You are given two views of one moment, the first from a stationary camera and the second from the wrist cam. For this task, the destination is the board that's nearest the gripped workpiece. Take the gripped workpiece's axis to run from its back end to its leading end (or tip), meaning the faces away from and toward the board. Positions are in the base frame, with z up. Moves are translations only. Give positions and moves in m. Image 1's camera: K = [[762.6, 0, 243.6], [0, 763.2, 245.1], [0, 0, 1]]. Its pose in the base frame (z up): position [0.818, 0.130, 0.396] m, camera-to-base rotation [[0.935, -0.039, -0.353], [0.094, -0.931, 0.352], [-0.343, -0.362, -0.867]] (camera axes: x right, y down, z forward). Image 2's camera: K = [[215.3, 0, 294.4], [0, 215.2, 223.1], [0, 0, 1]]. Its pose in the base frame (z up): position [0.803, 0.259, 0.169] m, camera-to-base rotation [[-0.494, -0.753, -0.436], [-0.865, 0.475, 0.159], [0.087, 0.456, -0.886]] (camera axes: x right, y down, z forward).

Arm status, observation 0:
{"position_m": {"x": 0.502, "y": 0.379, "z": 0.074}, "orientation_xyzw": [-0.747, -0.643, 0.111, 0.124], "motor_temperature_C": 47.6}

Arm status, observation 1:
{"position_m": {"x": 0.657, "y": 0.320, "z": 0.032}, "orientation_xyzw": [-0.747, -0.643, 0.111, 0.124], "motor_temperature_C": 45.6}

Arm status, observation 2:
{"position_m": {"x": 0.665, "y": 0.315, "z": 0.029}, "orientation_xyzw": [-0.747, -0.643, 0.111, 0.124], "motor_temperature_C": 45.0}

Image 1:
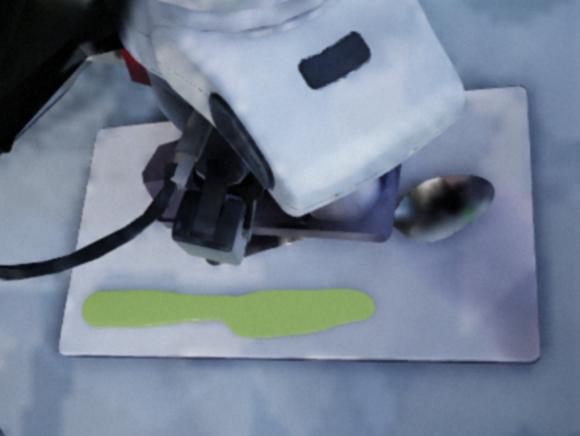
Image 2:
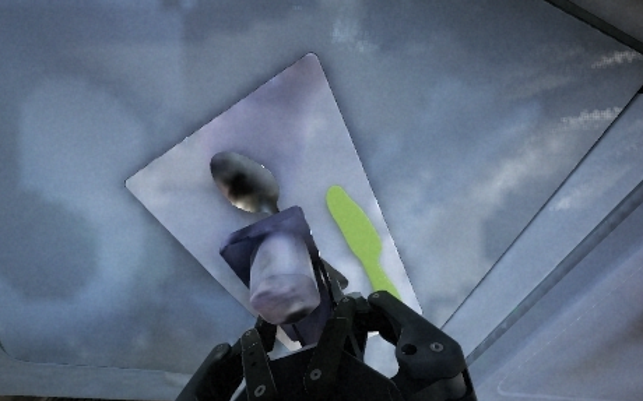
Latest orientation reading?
[-0.747, -0.643, 0.111, 0.124]

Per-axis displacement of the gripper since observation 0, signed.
{"x": 0.163, "y": -0.064, "z": -0.045}

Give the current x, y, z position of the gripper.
{"x": 0.665, "y": 0.315, "z": 0.029}

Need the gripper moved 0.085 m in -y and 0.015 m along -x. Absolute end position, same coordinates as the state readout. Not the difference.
{"x": 0.650, "y": 0.230, "z": 0.029}

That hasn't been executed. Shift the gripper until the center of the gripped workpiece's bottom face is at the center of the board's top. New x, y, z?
{"x": 0.661, "y": 0.302, "z": 0.009}
